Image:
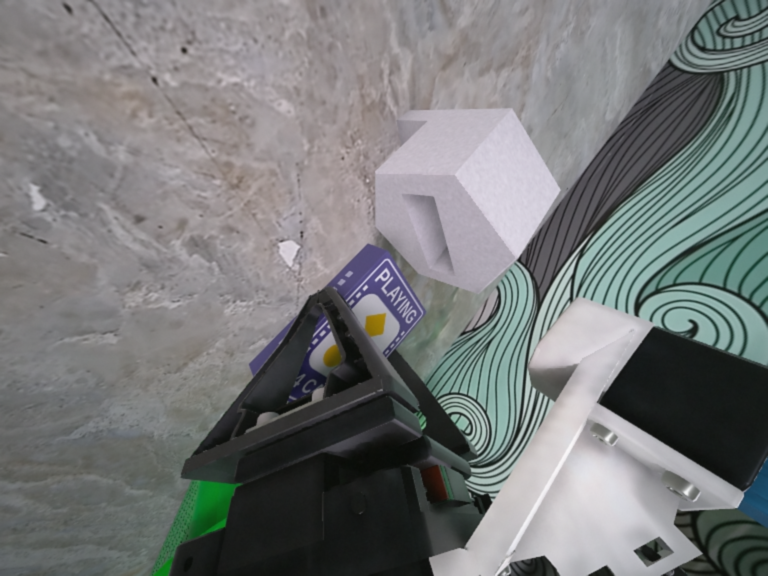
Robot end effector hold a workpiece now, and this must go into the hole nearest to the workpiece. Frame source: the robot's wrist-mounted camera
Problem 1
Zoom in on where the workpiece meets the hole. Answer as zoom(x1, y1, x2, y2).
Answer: zoom(250, 150, 560, 460)
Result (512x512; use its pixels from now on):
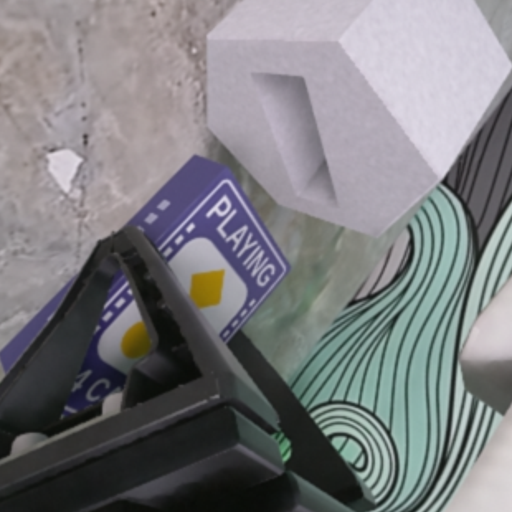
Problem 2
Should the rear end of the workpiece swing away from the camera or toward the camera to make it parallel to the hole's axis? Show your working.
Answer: If it were straight, the workpiece would be seen about 68° from end-on
It's seen about 74° from end-on
Its rear end leans 74 - 68 = 6° away from the camera, so its leading end points toward the camera
Answer: toward
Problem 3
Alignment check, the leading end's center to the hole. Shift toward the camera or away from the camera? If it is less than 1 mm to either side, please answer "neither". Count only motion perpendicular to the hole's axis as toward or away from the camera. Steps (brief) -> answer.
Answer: Leading end at [247, 215], hole at [299, 147]
Gap along the axis ≈ 27.5 mm
Pushed straight in, it lands at [287, 165]
Its miss has a component of 21.7 px away from the camera
Scale that way ≈ 1.4 px/mm
Offset = 21.7 / 1.4 = 15.5 mm
Answer: toward
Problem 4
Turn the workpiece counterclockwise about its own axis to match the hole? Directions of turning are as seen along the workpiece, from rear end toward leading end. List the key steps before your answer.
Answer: Across its leading end, its midline runs from [210, 158] to [276, 259]
Matched to the hole, that would run from [215, 160] to [272, 256]
So it's rolled about 5° counterclockwise
Answer: no
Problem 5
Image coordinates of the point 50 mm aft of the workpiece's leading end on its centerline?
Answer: [157, 315]
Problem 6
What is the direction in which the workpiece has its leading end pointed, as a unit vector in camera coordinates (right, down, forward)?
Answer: [0.66, -0.72, 0.22]
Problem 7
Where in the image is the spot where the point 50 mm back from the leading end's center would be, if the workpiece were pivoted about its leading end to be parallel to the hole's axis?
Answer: [163, 320]
